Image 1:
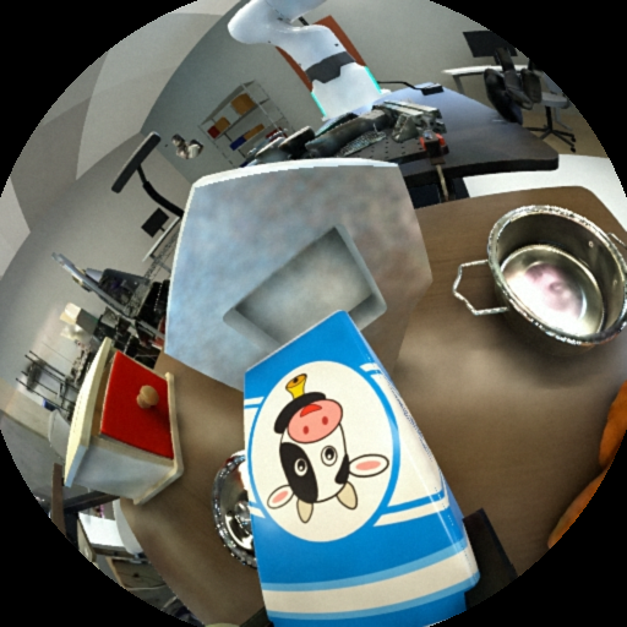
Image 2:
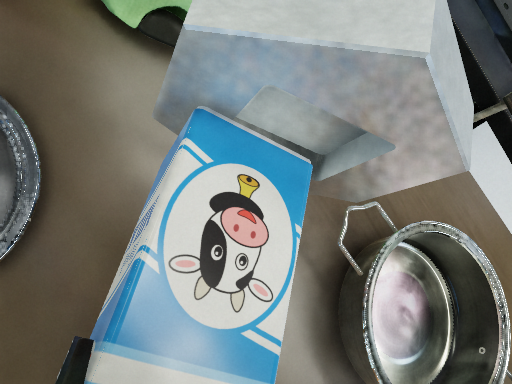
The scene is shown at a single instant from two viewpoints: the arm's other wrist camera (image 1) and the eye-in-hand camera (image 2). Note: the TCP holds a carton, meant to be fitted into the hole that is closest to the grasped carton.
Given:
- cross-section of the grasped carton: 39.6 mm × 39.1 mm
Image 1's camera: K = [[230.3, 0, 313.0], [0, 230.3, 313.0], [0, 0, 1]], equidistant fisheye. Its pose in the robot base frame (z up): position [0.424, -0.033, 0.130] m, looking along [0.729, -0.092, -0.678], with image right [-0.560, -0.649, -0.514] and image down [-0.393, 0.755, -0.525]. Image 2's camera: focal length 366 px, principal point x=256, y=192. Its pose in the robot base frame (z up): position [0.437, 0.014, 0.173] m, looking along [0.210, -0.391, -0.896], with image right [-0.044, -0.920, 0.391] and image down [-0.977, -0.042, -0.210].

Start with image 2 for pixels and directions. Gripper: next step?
Swing the carton's rear end 10° to the far side, pivoting on its leading end. Move the carton 18.1 mm right and 14.4 mm to the near side. Then push it straight in.
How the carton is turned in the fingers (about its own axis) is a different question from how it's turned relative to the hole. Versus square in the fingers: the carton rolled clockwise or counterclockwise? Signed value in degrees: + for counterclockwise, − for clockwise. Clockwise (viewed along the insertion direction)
-1
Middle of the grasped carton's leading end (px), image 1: x=319, y=370
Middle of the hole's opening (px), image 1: x=316, y=313
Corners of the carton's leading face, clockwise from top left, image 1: x=242, y=369, x=340, y=304, x=384, y=367, x=305, y=412
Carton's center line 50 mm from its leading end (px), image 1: x=365, y=511
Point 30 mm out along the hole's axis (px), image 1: x=363, y=397
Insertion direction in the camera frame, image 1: [-0.33, -0.61, 0.72]
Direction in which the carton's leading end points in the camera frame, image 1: [-0.20, -0.54, 0.82]
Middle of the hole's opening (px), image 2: x=297, y=142
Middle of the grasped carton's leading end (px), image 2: x=234, y=158
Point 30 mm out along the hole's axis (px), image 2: x=275, y=238
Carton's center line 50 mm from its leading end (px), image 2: x=188, y=310
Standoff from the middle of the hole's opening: 4.3 mm
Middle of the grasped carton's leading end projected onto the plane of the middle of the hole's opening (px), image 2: x=237, y=147
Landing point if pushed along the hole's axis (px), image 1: x=315, y=361
